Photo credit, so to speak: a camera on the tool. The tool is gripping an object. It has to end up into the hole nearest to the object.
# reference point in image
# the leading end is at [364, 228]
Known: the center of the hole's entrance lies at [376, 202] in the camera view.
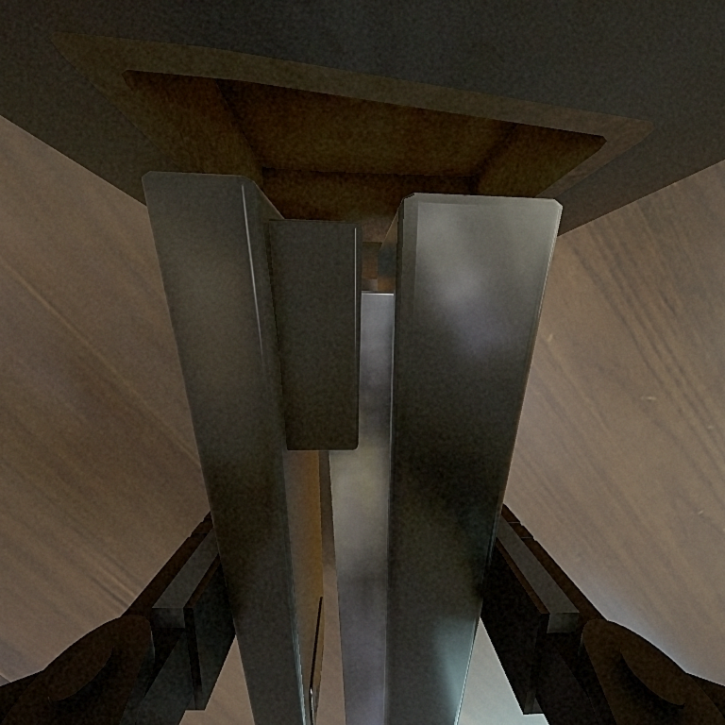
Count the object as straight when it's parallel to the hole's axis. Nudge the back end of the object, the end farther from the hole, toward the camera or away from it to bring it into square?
Toward the camera
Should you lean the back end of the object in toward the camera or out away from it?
toward
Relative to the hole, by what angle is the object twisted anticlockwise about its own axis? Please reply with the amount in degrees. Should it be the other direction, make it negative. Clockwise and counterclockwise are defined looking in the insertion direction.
+1
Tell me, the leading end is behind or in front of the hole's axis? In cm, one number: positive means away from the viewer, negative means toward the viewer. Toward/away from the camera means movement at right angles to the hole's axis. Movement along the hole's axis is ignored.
0.0
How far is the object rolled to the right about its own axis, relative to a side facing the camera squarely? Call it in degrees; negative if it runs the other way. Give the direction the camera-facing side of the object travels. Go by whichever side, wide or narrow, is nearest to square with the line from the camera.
+2
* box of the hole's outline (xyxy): [111, 68, 641, 247]
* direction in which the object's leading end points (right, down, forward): [0.02, -0.97, -0.26]
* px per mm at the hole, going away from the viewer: 3.2
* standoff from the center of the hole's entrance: 0.5 cm
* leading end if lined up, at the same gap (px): [375, 228]
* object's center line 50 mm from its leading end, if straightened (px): [358, 467]
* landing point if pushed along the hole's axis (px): [364, 203]
